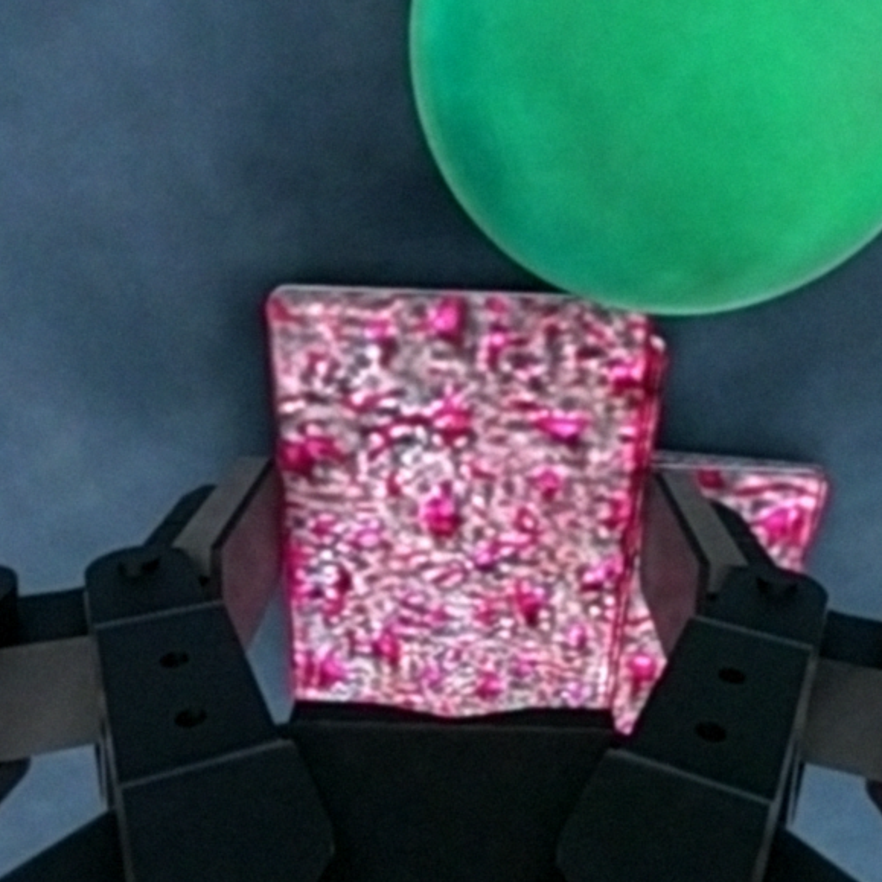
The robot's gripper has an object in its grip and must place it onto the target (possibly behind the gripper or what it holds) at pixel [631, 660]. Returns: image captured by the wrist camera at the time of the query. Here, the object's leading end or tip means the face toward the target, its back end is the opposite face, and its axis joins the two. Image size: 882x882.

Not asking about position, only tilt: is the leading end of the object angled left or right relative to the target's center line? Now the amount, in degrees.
right, 1°
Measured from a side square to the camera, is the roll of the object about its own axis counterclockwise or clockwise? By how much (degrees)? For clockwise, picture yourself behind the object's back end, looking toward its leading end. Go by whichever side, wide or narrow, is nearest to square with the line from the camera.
clockwise, 1°
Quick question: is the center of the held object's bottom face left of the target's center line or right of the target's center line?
left
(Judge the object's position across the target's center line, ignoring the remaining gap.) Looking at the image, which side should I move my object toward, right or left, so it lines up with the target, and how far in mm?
Right, 28 mm
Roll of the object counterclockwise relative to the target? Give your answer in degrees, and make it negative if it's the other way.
0
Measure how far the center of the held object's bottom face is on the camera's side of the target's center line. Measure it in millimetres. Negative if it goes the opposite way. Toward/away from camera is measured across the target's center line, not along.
33
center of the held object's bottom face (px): (469, 547)
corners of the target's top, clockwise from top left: (493, 458), (830, 471), (741, 820), (468, 815)
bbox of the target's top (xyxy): [468, 458, 830, 820]
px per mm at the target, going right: 5.1
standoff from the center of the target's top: 2 mm
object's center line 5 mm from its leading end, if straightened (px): (469, 565)
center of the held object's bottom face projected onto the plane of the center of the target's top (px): (469, 541)
